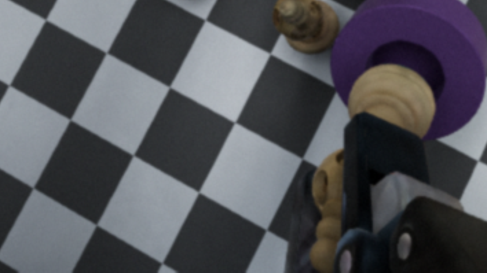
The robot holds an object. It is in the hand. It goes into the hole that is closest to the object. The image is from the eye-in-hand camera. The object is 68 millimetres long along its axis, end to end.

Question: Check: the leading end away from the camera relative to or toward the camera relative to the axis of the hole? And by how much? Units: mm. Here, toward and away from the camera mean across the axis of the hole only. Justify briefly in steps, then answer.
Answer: Leading end at [393, 99], hole at [403, 77]
Gap along the axis ≈ 19.8 mm
Pushed straight in, it lands at [405, 70]
Its miss has a component of 7.1 px toward the camera
Scale that way ≈ 2.23 px/mm
Offset = 7.1 / 2.23 = 3.2 mm
Answer: 3.2 mm toward
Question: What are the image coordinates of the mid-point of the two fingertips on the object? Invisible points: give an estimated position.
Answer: [356, 157]
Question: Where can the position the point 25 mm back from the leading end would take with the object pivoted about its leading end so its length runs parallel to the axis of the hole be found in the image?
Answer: [375, 145]
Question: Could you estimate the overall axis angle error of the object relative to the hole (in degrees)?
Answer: 1
